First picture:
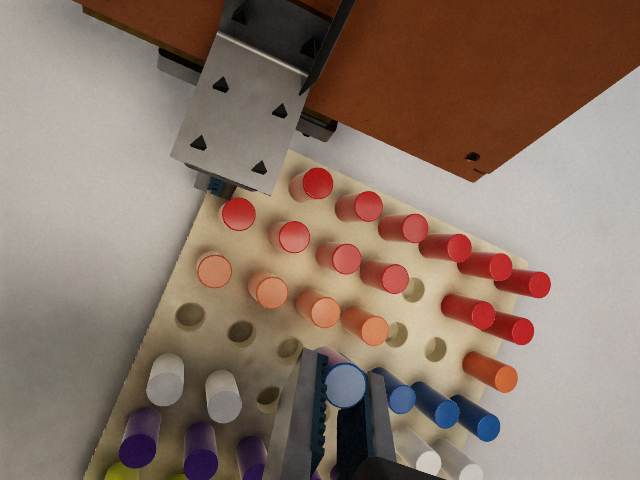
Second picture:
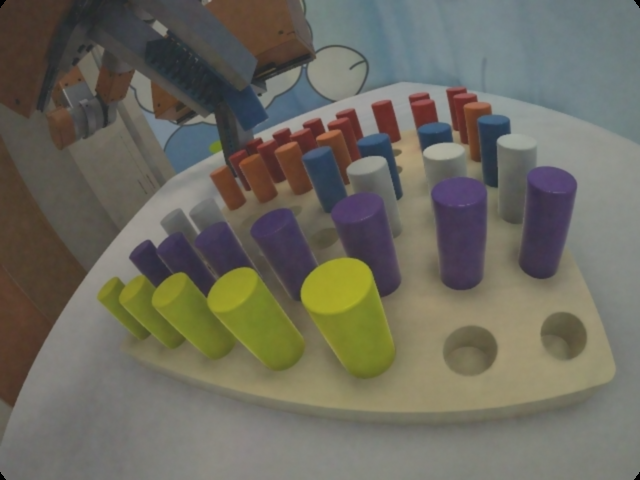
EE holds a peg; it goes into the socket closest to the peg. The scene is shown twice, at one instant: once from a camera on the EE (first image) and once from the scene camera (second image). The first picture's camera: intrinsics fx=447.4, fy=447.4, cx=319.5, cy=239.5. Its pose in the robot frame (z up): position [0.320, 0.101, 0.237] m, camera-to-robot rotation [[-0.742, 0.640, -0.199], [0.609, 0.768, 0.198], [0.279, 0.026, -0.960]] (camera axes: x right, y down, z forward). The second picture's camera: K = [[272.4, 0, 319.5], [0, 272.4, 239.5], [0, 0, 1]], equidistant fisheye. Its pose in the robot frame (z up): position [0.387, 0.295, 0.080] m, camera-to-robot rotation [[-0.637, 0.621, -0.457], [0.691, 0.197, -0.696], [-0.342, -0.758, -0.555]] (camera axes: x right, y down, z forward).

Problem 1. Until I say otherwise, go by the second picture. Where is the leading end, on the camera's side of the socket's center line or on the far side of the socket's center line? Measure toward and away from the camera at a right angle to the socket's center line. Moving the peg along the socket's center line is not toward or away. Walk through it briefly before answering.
The second picture: leading end at (257, 125), socket at (289, 213)
The first picture: leading end at (323, 364), socket at (290, 350)
Let g be the gap along the axis, d the offset away from the second picture's camera, and s the offset to the right in the second picture
s ≈ 4.3 mm
In the second picture it looks 46.5 mm out along the axis: 0.9 g + 0.44 d - 0.01 s = 46.5
In the first picture it looks 12.9 mm out along the axis: 0.34 g - 0.82 d + 0.45 s = 12.9
Solving: g = 48.4 mm, d = 6.7 mm
So: Far side
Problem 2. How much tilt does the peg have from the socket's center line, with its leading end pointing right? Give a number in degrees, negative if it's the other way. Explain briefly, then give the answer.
Leading end at (257, 125)
20 mm back along its center line: (237, 92)
If it were straight, that would be at (240, 89)
The difference has a component of 4.0 px left
At about 2.08 px/mm, that's 4.0 / 2.08 = 1.9 mm
Its rear end leans asin(1.9 / 20) = 5° that way, so its leading end points right
So: 5
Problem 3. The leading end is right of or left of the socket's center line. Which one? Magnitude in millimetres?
4.3 mm right
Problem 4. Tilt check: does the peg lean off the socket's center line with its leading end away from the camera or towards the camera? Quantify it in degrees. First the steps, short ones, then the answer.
If it were straight, the peg would be seen about 84° from end-on
It's seen about 92° from end-on
Its rear end leans 92 - 84 = 8° away from the camera, so its leading end points towards the camera
So: 8° towards
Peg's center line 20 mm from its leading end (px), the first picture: (333, 373)
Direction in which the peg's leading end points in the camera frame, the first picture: [-0.16, 0.10, 0.98]
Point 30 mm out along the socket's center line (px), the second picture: (266, 164)
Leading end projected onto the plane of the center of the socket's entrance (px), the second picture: (294, 205)
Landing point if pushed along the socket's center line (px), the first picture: (296, 336)
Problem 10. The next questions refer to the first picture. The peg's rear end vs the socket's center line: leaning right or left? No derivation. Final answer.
Left
